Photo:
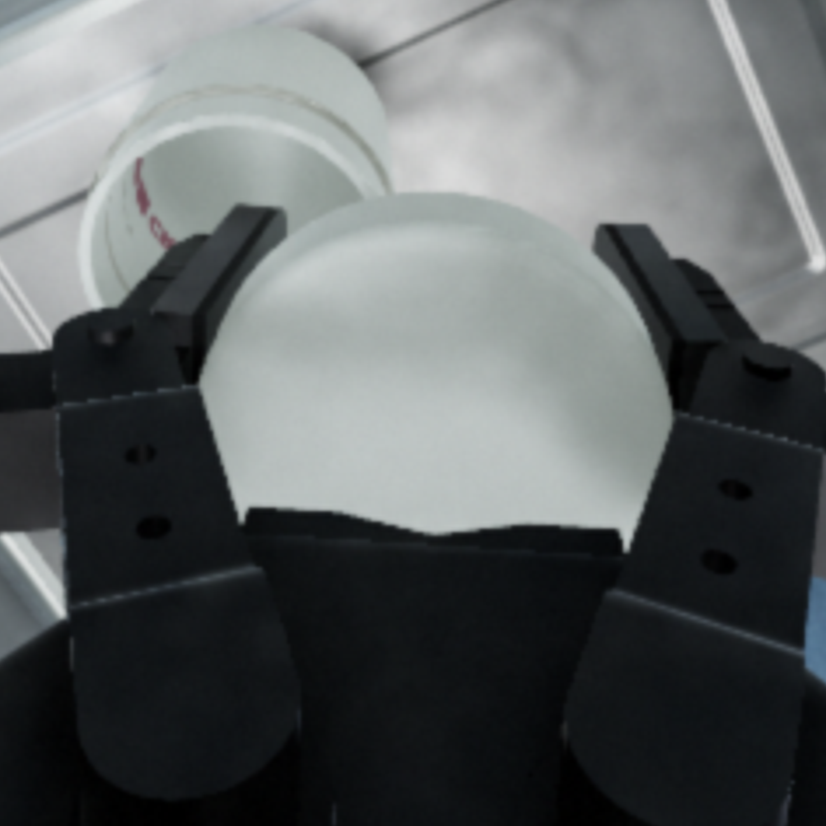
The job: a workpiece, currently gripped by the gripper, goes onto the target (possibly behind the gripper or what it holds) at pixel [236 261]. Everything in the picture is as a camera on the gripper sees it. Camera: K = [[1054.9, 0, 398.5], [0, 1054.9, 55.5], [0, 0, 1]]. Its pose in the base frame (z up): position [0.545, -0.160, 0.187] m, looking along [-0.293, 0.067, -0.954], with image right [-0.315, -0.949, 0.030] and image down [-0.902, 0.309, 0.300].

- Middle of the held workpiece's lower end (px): (432, 400)
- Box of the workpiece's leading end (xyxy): [212, 190, 658, 591]
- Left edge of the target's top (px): (76, 252)
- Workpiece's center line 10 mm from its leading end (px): (430, 451)
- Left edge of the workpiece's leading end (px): (210, 378)
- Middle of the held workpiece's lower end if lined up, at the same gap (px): (207, 384)
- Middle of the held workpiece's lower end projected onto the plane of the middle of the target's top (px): (420, 275)
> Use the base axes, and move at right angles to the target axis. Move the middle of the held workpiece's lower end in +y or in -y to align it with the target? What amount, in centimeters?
+y, 2.43 cm
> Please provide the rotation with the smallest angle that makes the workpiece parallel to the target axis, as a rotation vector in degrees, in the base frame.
[3, -5, 0]
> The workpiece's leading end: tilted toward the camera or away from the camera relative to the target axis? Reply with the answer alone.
Away
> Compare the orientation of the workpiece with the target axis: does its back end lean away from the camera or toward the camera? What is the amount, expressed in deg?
Toward, 4 degrees
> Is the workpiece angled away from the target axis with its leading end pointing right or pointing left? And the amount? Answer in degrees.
Right, 5 degrees
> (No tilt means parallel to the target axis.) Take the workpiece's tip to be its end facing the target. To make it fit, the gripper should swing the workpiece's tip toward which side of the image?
Left
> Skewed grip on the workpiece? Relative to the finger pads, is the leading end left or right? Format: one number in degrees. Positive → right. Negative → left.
0
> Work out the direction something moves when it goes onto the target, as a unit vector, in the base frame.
[0.00, 0.00, -1.00]
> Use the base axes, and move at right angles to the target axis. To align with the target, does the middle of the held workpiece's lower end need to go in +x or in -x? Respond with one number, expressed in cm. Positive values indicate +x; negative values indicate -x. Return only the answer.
1.10
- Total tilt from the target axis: 6 degrees
